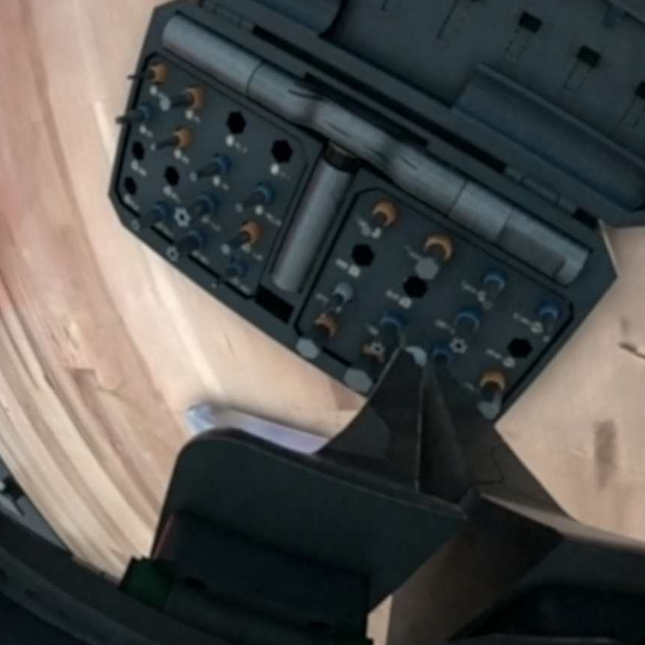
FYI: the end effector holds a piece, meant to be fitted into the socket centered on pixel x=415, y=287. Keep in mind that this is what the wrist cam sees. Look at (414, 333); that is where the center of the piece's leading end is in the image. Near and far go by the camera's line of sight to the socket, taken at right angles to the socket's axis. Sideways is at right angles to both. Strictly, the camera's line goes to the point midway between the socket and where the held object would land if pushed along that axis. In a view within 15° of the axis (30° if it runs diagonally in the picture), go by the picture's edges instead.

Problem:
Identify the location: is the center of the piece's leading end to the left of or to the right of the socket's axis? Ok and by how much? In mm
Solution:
Right, 6.0 mm
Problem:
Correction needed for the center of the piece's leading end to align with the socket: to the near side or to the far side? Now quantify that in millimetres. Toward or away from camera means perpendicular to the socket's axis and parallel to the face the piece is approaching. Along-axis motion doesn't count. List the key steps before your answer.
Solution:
Leading end at (414, 333), socket at (415, 287)
Gap along the axis ≈ 17.4 mm
Pushed straight in, it lands at (430, 302)
Its miss has a component of 6.0 px to the far side
Scale that way ≈ 2.93 px/mm
Offset = 6.0 / 2.93 = 2.0 mm
Final answer: Near side, 2.0 mm
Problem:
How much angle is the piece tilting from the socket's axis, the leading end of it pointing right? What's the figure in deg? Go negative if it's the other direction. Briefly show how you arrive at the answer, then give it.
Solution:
Leading end at (414, 333)
10 mm back along its center line: (413, 357)
If it were straight, that would be at (403, 354)
The difference has a component of 10.5 px right
At about 4.08 px/mm, that's 10.5 / 4.08 = 2.6 mm
Its back end leans asin(2.6 / 10) = 15° that way, so its leading end points left
Final answer: -15
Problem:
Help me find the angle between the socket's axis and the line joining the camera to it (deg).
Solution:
31°
